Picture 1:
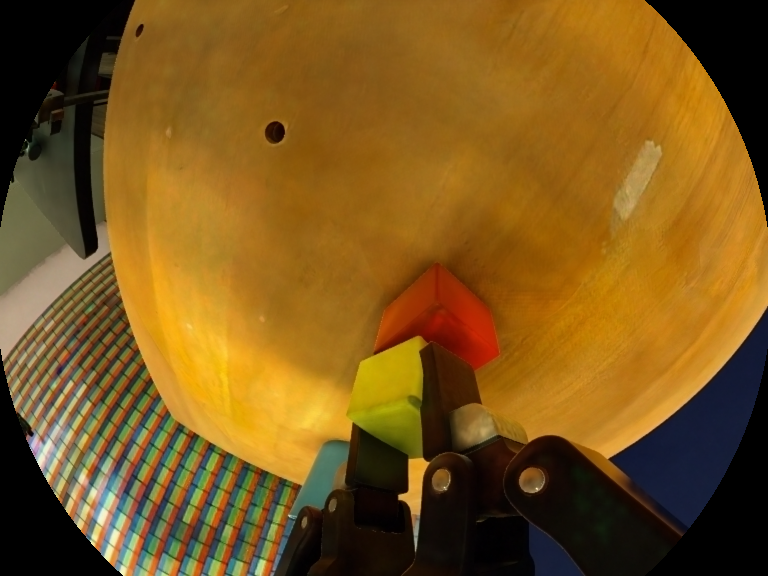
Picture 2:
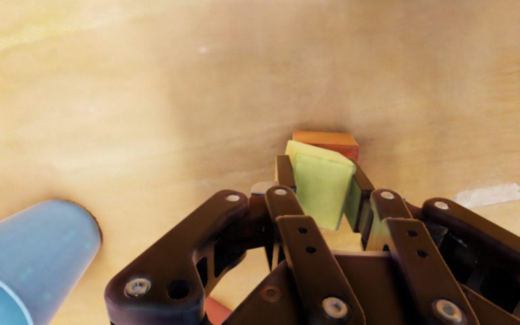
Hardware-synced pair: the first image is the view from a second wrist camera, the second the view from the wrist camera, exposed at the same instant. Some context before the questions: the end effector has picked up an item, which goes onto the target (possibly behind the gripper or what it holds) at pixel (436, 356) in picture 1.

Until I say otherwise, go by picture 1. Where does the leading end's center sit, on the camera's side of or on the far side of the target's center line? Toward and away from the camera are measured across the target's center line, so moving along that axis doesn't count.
far side
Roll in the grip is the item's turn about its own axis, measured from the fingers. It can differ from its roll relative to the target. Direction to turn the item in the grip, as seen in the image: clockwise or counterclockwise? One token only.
counterclockwise
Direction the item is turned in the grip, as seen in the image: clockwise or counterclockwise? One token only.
clockwise
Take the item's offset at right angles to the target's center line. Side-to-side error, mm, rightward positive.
-8 mm
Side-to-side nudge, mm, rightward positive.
8 mm
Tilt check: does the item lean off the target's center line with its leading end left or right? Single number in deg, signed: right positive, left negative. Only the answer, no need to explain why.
+5
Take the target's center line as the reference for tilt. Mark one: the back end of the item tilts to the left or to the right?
left
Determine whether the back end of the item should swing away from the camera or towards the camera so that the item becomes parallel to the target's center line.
away
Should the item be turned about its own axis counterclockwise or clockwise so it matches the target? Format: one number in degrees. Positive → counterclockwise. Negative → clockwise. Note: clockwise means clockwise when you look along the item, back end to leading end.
+9
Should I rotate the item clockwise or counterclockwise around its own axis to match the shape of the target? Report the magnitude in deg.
counterclockwise, 9 deg
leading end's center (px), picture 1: (415, 374)
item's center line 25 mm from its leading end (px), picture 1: (403, 429)
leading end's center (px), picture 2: (307, 173)
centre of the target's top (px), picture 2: (323, 175)
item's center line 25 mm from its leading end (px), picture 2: (310, 188)
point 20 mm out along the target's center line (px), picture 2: (327, 189)
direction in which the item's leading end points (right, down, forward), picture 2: [0.08, -0.25, 0.97]
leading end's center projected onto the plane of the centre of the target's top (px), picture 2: (306, 170)
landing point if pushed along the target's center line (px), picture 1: (416, 365)
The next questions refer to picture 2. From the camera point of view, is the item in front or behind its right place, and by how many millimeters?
In front, 5 mm
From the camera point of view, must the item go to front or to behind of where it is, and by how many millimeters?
To behind, 5 mm
